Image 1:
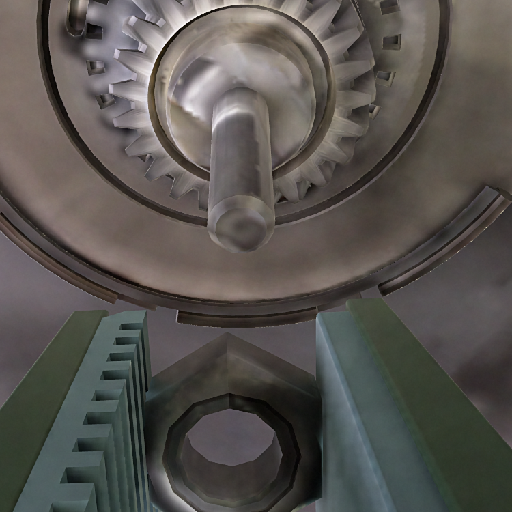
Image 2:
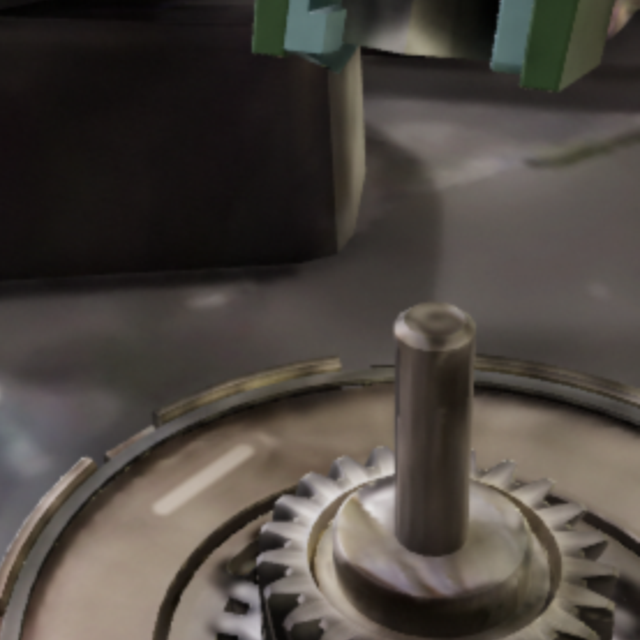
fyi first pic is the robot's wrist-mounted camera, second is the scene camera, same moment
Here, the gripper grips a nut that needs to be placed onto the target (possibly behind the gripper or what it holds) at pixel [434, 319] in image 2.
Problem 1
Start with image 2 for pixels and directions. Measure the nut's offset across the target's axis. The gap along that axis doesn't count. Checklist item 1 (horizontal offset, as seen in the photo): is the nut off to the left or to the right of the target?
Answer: Left
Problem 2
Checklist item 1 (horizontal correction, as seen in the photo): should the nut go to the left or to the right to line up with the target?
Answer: Right
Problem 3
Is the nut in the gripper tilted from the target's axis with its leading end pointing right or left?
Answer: left
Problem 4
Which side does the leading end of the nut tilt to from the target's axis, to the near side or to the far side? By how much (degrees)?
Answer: 23° to the near side
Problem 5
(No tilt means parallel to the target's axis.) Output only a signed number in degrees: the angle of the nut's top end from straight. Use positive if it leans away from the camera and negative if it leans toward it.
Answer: 23
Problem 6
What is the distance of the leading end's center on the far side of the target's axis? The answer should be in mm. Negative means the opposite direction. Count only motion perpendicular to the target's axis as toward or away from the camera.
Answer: 0
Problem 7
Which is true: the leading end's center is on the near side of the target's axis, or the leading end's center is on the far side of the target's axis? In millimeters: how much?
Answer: 0 mm
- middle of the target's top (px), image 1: (241, 230)
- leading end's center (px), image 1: (230, 423)
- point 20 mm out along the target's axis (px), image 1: (241, 325)
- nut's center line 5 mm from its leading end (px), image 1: (231, 443)
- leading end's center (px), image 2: (428, 48)
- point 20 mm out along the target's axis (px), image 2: (437, 175)
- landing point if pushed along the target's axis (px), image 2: (424, 317)
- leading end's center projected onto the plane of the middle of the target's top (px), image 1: (232, 230)
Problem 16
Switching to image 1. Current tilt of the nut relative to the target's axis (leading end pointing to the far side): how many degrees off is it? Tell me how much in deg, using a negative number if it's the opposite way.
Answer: 24
